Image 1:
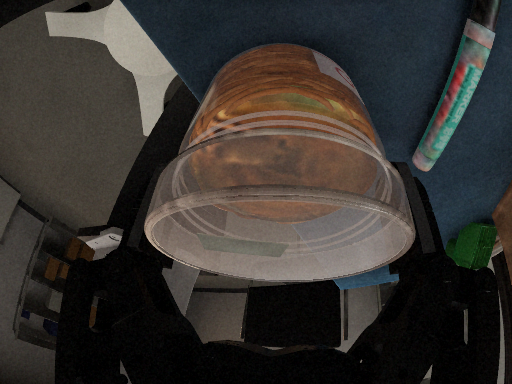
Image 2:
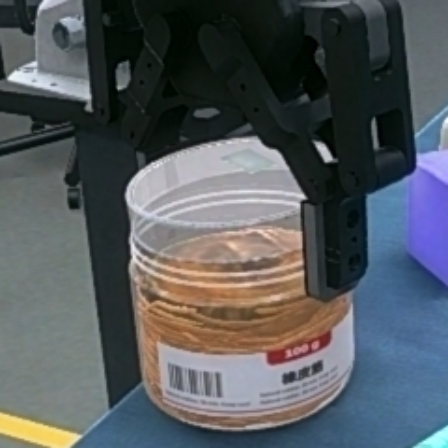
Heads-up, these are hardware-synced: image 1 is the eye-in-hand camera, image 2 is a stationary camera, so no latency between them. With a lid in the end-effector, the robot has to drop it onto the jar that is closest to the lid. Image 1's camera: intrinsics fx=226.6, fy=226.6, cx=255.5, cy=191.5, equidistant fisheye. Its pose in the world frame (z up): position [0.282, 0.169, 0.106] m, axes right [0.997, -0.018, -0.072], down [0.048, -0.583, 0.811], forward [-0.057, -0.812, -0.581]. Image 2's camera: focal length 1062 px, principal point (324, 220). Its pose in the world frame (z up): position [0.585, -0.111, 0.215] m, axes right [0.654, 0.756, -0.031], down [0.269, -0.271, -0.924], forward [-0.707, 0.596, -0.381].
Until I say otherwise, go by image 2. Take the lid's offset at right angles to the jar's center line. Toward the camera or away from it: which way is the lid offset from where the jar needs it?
Away

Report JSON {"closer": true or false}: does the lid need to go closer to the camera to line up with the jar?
{"closer": true}

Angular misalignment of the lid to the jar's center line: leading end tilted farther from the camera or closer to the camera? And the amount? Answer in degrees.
farther, 2 degrees

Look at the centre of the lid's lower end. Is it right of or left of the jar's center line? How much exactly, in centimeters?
right, 0.22 cm

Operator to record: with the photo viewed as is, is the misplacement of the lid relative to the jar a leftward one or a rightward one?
Rightward

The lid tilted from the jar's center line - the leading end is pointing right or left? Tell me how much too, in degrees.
right, 4 degrees
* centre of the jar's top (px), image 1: (281, 212)
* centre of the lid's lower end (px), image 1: (280, 220)
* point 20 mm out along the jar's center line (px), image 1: (280, 266)
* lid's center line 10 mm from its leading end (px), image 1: (279, 248)
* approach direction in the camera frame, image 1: [0.07, -0.81, 0.58]
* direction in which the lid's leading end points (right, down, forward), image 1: [0.08, -0.85, 0.52]
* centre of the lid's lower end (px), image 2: (243, 212)
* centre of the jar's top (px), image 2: (238, 227)
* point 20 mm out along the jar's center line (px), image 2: (235, 176)
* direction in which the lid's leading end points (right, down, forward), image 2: [0.09, 0.90, 0.42]
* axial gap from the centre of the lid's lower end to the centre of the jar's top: 0.49 cm
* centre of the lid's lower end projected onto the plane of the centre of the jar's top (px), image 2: (244, 224)
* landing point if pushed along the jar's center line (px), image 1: (280, 207)

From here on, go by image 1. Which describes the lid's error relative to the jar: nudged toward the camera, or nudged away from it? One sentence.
It's nudged toward the camera.

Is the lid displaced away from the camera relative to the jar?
No
